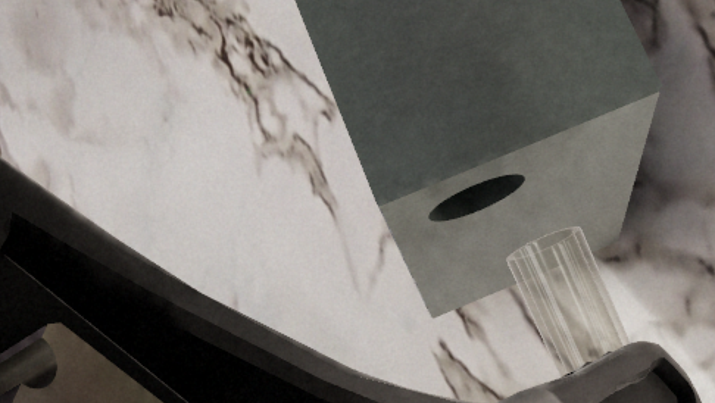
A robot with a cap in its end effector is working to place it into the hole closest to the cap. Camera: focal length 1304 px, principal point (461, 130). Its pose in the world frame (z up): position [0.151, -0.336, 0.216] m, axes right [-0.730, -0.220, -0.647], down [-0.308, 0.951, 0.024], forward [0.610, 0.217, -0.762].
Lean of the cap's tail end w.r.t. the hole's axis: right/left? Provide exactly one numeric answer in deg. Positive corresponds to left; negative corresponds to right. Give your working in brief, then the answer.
Leading end at (543, 243)
10 mm back along its center line: (575, 314)
If it were straight, that would be at (574, 314)
The difference has a component of 0.4 px right
At about 7.86 px/mm, that's 0.4 / 7.86 = 0.1 mm
Its tail end leans asin(0.1 / 10) = 1° that way, so its leading end points left
Final answer: -1
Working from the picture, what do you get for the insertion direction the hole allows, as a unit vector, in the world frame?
[0.73, -0.69, 0.00]
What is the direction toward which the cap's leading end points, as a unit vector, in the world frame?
[0.72, -0.70, 0.02]
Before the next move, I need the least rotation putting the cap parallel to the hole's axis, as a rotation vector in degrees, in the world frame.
[1, 1, 1]
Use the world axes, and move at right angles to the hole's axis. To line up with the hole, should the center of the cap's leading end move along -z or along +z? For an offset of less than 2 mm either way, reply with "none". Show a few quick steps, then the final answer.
Move right ≈ -5.6 mm, along [-0.55, -0.58, -0.60]
Move farther from the camera ≈ 0.1 mm, along [0.41, 0.43, -0.80]
z: -5.6 × -0.6 + 0.1 × -0.8 = 3.3 mm
Final answer: +z
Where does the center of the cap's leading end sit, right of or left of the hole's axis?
right
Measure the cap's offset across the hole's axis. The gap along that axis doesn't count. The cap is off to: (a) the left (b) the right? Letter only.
b
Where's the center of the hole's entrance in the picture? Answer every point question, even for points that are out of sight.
(476, 198)
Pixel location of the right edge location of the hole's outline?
(524, 177)
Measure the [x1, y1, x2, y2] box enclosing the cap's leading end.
[506, 225, 580, 260]
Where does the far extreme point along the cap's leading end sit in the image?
(545, 249)
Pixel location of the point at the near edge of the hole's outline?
(470, 186)
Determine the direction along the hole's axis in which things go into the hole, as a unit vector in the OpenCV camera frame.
[-0.38, -0.88, 0.29]
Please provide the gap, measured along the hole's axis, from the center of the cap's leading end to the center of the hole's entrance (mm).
9.1
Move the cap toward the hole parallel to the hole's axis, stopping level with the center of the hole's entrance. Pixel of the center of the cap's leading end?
(515, 181)
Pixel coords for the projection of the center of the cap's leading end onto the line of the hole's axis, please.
(503, 260)
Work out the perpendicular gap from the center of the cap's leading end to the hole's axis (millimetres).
5.6
